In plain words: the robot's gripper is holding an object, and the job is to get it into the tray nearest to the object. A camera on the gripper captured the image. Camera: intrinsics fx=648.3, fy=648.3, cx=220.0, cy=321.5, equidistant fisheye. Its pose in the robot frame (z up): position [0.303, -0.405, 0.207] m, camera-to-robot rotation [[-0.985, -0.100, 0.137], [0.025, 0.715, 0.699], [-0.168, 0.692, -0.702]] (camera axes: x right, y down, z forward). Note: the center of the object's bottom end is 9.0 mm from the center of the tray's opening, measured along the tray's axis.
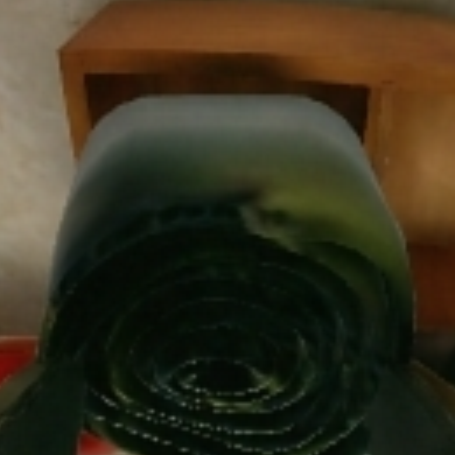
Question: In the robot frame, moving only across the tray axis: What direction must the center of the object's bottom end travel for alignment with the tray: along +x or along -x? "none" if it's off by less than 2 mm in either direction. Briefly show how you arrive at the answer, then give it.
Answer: Move right ≈ 0.7 mm, along [-0.97, 0.24, 0.00]
Move to the far side ≈ -0.5 mm, along [0.24, 0.97, 0.00]
x: 0.7 × -0.97 + -0.5 × 0.24 = -0.8 mm
So: none

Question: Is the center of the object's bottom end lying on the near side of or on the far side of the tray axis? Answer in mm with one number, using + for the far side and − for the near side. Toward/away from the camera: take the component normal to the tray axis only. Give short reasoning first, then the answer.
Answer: Leading end at [223, 221], tray at [230, 203]
Gap along the axis ≈ 9.0 mm
Pushed straight in, it lands at [228, 203]
Its miss has a component of 1.3 px to the far side
Scale that way ≈ 2.76 px/mm
Offset = 1.3 / 2.76 = 0.5 mm
So: 0.5

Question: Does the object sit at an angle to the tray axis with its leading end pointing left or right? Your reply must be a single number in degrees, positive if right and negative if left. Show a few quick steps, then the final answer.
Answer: Leading end at [223, 221]
50 mm back along its center line: [221, 344]
If it were straight, that would be at [186, 347]
The difference has a component of 32.0 px right
At about 4.4 px/mm, that's 32.0 / 4.4 = 7.3 mm
Its back end leans asin(7.3 / 50) = 8° that way, so its leading end points left
So: -8

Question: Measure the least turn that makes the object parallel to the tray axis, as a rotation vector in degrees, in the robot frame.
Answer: [-2, 9, 0]

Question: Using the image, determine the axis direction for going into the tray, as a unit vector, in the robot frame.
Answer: [0.00, 0.00, -1.00]

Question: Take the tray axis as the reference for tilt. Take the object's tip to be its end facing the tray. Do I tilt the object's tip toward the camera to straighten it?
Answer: Yes.
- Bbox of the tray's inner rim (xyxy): [82, 72, 383, 316]
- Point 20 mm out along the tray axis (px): [219, 243]
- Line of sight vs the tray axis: 35°
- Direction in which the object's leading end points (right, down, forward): [0.01, -0.68, 0.74]
